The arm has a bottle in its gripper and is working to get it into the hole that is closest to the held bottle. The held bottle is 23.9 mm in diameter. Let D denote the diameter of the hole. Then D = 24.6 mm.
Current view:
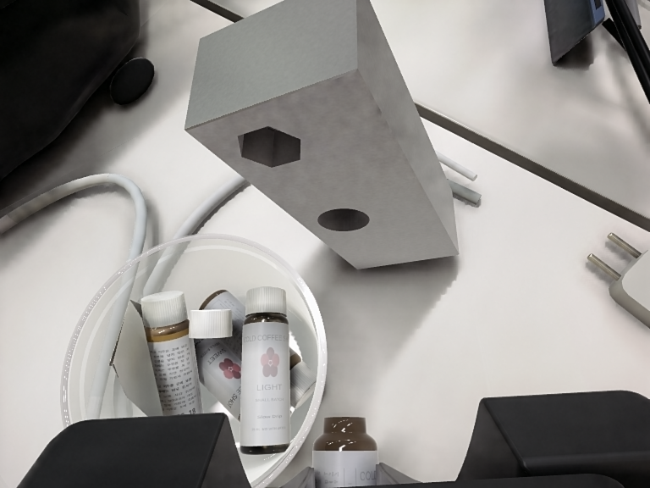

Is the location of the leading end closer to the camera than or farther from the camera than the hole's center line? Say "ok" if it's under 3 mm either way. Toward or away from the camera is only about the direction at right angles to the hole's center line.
Closer
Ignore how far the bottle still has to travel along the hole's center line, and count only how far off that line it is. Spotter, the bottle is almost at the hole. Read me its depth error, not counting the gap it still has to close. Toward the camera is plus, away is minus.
+10.0 mm
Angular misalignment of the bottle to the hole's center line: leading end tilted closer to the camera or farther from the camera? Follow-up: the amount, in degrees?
Farther, 2°
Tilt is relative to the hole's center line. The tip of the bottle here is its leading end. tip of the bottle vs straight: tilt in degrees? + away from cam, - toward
+2°
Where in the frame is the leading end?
(344, 418)
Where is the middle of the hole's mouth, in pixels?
(343, 220)
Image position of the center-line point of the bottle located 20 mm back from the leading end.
(345, 478)
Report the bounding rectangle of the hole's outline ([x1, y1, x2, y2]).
[317, 208, 369, 231]
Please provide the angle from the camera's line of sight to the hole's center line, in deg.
64°
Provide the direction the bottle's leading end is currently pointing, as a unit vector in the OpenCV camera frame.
[0.00, -0.91, 0.42]
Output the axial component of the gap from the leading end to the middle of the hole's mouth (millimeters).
87.0 mm
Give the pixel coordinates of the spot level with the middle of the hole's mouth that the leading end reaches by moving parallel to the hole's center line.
(344, 210)
